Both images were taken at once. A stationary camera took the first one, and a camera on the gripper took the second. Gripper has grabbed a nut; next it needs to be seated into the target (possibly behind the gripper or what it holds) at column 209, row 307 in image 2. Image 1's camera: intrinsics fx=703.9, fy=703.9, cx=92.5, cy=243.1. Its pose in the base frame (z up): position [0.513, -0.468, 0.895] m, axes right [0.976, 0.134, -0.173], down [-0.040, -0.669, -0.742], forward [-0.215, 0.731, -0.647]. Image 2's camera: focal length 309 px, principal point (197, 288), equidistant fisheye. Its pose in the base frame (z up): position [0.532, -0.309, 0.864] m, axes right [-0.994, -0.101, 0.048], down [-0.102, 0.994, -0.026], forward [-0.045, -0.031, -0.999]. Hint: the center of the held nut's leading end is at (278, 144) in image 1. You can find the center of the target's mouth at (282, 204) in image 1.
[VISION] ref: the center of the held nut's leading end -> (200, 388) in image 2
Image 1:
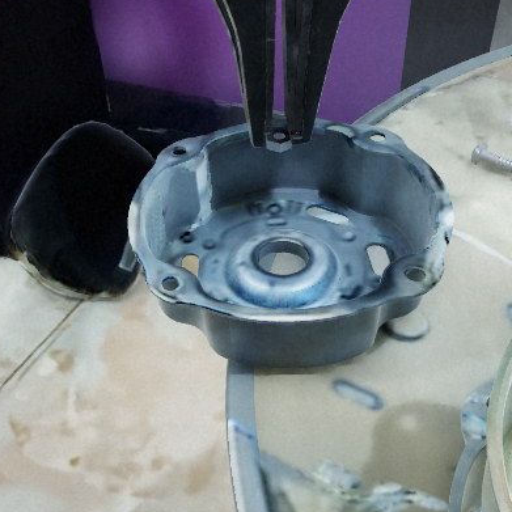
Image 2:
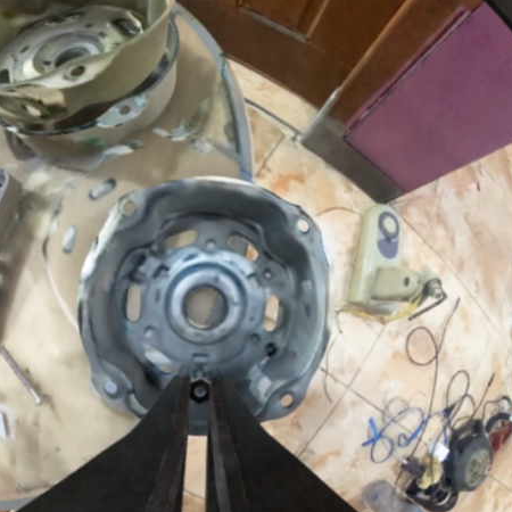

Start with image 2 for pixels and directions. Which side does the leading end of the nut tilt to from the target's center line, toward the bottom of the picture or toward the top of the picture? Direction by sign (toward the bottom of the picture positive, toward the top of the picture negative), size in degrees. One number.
0
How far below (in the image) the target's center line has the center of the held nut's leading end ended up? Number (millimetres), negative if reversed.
26.4
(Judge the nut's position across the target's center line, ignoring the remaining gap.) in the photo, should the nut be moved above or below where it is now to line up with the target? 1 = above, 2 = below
1
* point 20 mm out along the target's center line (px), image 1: (282, 146)
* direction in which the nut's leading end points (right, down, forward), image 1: [0.11, 0.75, 0.65]
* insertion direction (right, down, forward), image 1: [0.17, 0.74, 0.65]
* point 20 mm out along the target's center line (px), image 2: (215, 310)
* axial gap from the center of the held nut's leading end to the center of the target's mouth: 2.4 mm
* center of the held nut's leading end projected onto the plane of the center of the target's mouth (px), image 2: (199, 386)
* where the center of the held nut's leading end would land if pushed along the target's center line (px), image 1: (278, 151)
